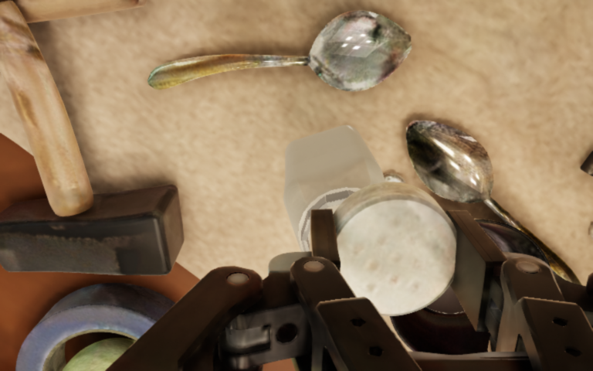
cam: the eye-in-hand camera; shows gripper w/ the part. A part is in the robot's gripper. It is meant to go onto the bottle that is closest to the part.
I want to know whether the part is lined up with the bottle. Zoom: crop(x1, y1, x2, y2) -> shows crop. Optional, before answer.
crop(240, 90, 480, 330)
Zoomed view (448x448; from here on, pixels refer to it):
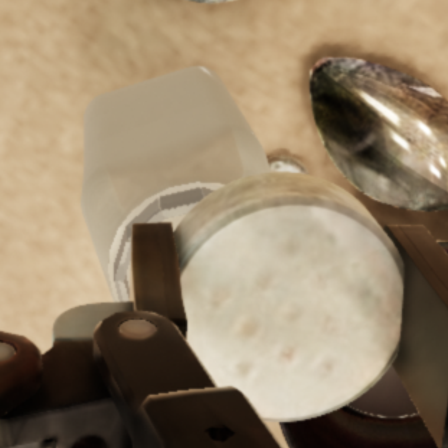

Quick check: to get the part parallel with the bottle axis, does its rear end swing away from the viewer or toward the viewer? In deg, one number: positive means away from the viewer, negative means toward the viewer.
0

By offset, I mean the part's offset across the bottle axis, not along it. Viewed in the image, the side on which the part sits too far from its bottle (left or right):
Right

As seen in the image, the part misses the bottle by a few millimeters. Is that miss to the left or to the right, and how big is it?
To the right, 13.3 mm

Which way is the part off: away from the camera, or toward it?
toward

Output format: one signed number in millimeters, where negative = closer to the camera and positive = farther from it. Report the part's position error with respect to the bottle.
-7.4

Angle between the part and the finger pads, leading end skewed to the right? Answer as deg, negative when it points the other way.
0
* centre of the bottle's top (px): [200, 282]
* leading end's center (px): [272, 277]
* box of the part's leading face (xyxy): [158, 169, 386, 377]
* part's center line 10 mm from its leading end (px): [282, 301]
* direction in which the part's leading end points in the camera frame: [-0.01, -0.30, 0.95]
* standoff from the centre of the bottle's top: 23.2 mm
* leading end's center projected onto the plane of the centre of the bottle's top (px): [253, 232]
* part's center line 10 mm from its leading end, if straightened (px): [281, 301]
